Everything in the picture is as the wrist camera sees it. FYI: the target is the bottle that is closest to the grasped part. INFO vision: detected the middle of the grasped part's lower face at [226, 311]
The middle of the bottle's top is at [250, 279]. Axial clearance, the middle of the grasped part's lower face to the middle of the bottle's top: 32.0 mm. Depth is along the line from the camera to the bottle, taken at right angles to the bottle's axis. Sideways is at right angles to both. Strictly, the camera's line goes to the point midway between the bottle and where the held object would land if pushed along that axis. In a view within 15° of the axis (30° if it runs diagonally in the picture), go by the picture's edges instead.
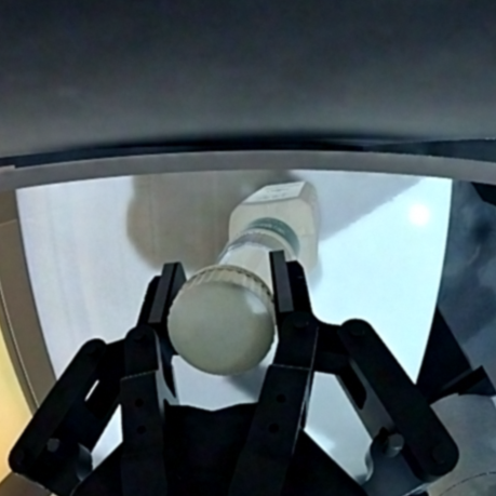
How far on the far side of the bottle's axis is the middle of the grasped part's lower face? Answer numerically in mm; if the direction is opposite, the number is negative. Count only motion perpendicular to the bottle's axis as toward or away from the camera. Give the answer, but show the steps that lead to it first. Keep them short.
Leading end at [226, 311], bottle at [250, 279]
Gap along the axis ≈ 32.0 mm
Pushed straight on, it lands at [244, 283]
Its miss has a component of 6.4 px further from the camera
Scale that way ≈ 1.83 px/mm
Offset = 6.4 / 1.83 = 3.5 mm
Answer: 3.5
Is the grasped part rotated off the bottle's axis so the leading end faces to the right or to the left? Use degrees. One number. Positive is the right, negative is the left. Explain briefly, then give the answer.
Leading end at [226, 311]
10 mm back along its center line: [223, 321]
If it were straight, that would be at [219, 323]
The difference has a component of 2.9 px to the right
At about 2.59 px/mm, that's 2.9 / 2.59 = 1.1 mm
Its tail end leans asin(1.1 / 10) = 6° that way, so its leading end points to the left
Answer: -6
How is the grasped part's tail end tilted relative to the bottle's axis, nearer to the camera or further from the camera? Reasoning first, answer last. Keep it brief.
Leading end at [226, 311]
10 mm back along its center line: [223, 321]
If it were straight, that would be at [219, 323]
The difference has a component of 3.0 px nearer to the camera
At about 2.15 px/mm, that's 3.0 / 2.15 = 1.4 mm
Its tail end leans asin(1.4 / 10) = 8° that way, so its leading end points further from the camera
Answer: Nearer
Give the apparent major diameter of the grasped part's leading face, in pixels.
99 px
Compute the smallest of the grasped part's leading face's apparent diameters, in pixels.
89 px
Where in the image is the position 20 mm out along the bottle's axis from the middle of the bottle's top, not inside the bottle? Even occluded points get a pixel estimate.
[241, 296]
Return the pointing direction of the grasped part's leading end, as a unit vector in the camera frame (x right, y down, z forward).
[0.12, -0.20, 0.97]
